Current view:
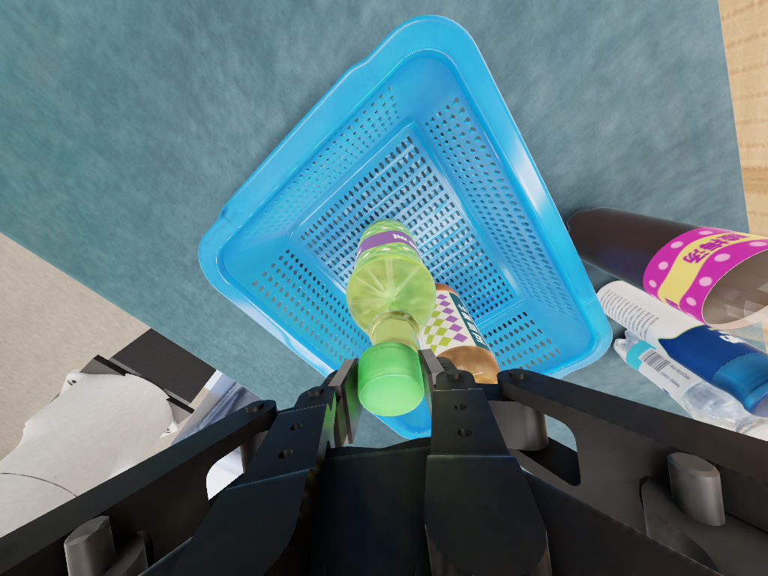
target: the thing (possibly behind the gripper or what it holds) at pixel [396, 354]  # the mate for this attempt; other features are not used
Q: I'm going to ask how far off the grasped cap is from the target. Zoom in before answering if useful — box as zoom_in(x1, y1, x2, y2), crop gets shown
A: zoom_in(330, 310, 450, 430)
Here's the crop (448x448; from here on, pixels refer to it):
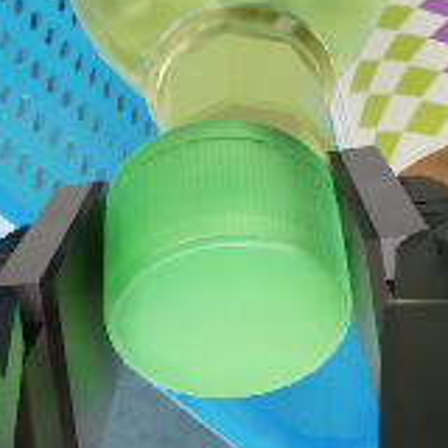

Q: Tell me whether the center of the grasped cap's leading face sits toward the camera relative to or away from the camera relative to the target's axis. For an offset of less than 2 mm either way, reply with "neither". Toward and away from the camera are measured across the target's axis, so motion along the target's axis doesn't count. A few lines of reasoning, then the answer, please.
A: Leading end at [221, 206], target at [246, 167]
Gap along the axis ≈ 6.6 mm
Pushed straight on, it lands at [219, 172]
Its miss has a component of 3.8 px away from the camera
Scale that way ≈ 5.45 px/mm
Offset = 3.8 / 5.45 = 0.7 mm
Answer: neither

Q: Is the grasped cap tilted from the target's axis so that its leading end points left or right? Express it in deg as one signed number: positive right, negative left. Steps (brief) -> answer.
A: Leading end at [221, 206]
10 mm back along its center line: [225, 266]
If it were straight, that would be at [223, 266]
The difference has a component of 1.2 px right
At about 8.04 px/mm, that's 1.2 / 8.04 = 0.1 mm
Its tail end leans asin(0.1 / 10) = 1° that way, so its leading end points left
Answer: -1

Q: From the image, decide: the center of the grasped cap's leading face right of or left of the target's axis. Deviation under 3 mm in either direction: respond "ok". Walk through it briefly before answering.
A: Leading end at [221, 206], target at [246, 167]
Gap along the axis ≈ 6.6 mm
Pushed straight on, it lands at [219, 172]
Its miss has a component of 27.1 px left
Scale that way ≈ 7.14 px/mm
Offset = 27.1 / 7.14 = 3.8 mm
Answer: left
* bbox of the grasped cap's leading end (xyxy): [107, 117, 335, 285]
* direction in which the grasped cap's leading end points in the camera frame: [-0.03, -0.47, 0.88]
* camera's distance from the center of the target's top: 13.4 cm
